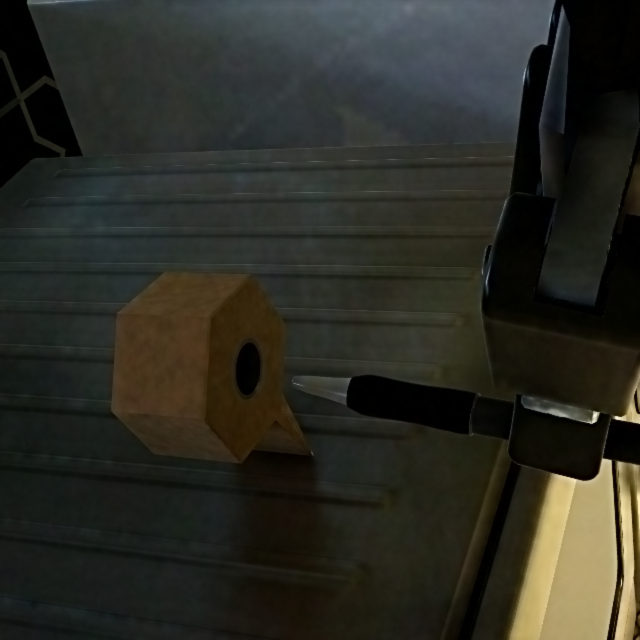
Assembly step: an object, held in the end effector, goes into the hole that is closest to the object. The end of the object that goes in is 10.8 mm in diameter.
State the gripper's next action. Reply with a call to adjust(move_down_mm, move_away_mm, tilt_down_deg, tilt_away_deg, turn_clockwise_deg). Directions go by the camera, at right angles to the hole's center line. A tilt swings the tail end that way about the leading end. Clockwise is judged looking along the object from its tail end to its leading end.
adjust(-2.5, 3.3, -6, -7, 0)
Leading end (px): [293, 381]
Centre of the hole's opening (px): [248, 368]
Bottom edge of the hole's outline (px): [246, 395]
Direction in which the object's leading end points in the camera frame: [-0.94, -0.15, 0.30]

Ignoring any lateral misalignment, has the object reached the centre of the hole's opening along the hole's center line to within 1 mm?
No
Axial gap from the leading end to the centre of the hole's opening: 15.2 mm
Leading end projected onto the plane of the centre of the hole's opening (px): [241, 377]
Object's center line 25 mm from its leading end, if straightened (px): [382, 387]
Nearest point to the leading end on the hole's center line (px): [299, 372]
